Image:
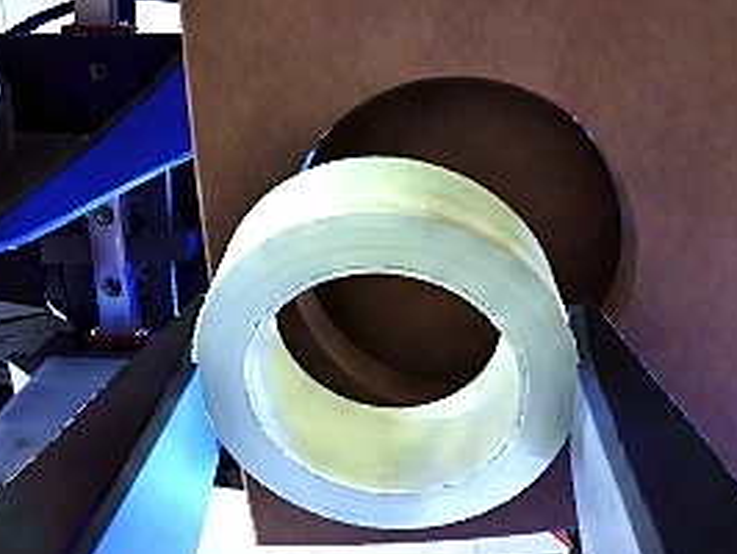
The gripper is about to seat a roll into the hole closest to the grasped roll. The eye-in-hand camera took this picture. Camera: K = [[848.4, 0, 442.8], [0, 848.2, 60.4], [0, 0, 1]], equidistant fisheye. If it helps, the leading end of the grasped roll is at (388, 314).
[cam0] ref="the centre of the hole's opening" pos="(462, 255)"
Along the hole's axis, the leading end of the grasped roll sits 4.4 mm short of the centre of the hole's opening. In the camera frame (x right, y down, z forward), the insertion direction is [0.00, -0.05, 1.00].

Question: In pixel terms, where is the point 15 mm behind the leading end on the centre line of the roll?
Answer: (382, 377)
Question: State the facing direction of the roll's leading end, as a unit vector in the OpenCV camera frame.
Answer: [-0.02, -0.23, 0.97]
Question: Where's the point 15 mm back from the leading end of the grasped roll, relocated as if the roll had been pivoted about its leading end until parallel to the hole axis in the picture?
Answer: (380, 358)
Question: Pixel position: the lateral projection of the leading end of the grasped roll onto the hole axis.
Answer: (463, 264)
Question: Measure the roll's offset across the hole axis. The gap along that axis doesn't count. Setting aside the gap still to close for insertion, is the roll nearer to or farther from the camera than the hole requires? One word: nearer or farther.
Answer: farther
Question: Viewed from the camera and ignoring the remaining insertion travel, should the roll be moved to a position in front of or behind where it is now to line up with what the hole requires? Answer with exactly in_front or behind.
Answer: in_front
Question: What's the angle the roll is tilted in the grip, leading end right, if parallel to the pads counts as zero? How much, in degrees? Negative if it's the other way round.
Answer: -2
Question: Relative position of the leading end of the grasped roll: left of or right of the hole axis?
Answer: Left
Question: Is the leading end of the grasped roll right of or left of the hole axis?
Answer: Left
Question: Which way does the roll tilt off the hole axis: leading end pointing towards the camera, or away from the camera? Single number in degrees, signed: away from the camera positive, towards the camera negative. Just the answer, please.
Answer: -10
